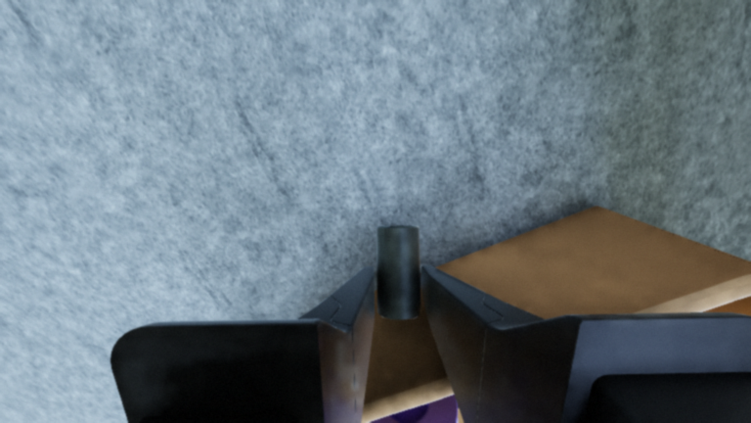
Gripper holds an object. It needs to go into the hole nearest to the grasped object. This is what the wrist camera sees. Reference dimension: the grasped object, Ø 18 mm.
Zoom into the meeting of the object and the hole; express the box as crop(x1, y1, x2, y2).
crop(260, 120, 560, 420)
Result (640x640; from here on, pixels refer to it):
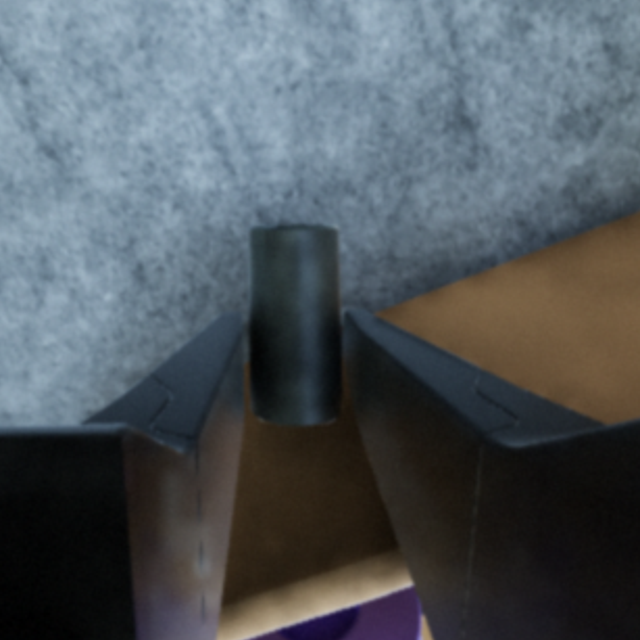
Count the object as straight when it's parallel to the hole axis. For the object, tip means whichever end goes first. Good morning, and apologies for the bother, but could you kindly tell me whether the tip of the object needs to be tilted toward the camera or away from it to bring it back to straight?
Away
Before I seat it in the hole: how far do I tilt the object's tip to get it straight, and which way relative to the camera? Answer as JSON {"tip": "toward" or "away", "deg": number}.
{"tip": "away", "deg": 22}
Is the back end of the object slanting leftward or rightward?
It slants rightward.
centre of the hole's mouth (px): (311, 593)
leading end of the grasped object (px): (296, 410)
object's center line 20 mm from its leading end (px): (294, 307)
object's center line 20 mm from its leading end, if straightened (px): (287, 323)
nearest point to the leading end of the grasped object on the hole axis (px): (293, 409)
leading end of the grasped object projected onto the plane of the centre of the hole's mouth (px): (313, 594)
